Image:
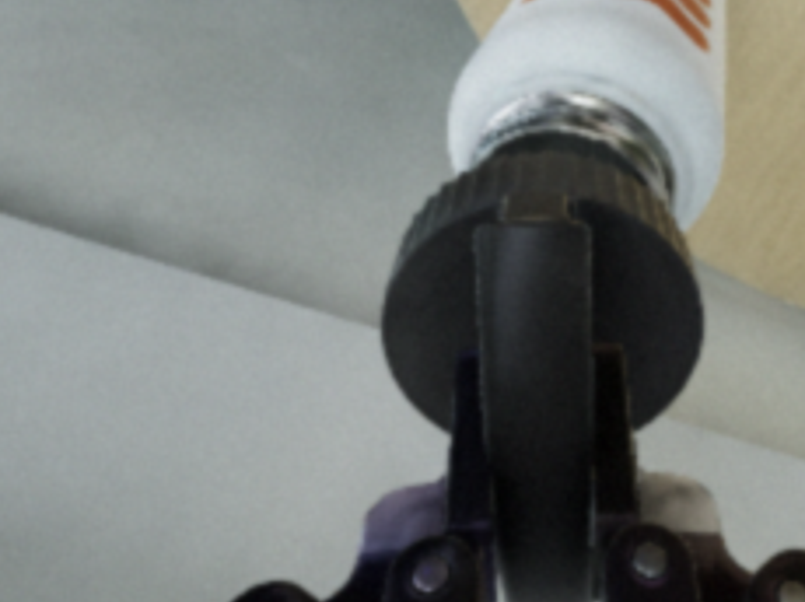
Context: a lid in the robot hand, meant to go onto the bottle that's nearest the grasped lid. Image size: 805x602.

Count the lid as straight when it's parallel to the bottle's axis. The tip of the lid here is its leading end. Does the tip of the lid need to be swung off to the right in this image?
Yes.
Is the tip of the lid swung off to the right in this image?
No.
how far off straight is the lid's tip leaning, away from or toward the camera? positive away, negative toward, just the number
+10°
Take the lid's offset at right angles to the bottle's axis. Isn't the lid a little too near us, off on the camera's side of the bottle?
Yes
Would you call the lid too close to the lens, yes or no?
Yes
